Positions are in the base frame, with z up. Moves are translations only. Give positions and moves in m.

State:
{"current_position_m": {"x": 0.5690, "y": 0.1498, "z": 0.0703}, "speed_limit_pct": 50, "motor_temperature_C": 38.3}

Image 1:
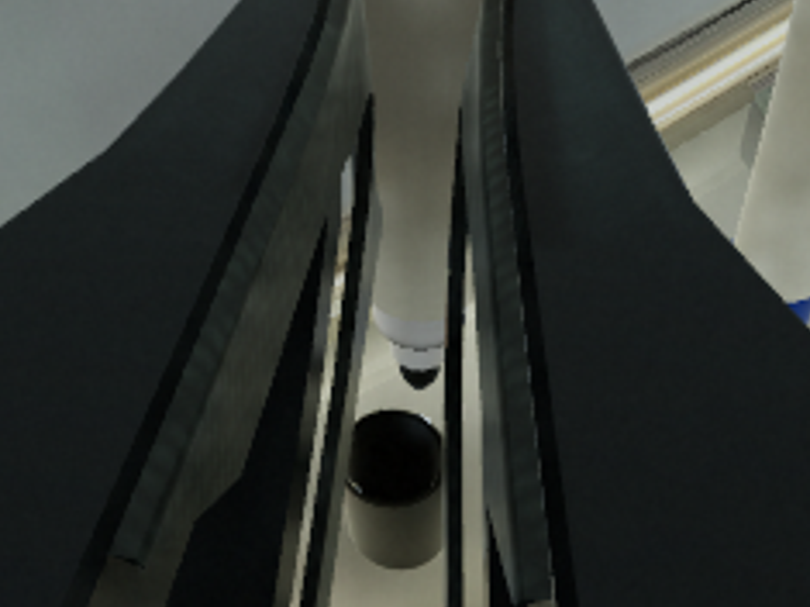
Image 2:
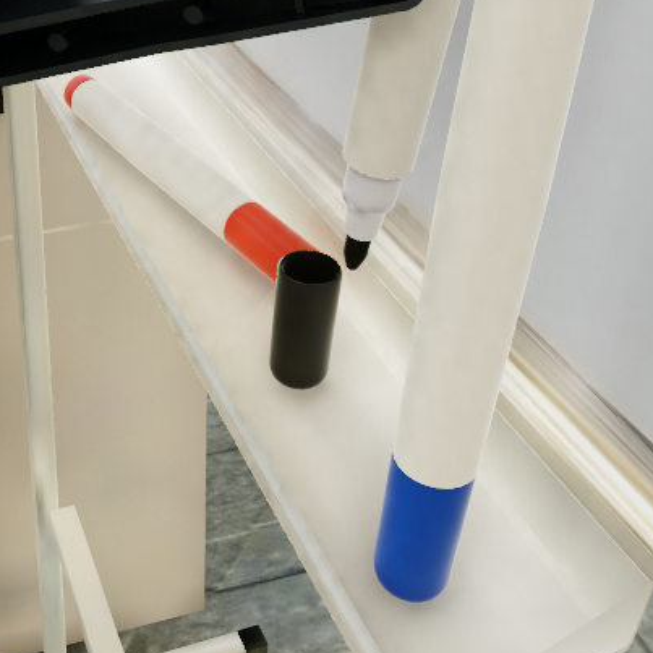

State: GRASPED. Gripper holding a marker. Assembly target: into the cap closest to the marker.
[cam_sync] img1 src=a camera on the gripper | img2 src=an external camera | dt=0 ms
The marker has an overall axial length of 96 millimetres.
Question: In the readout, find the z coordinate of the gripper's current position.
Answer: 0.0703
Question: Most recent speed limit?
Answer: 50%
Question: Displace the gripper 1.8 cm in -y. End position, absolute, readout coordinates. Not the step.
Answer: {"x": 0.5690, "y": 0.1318, "z": 0.0703}
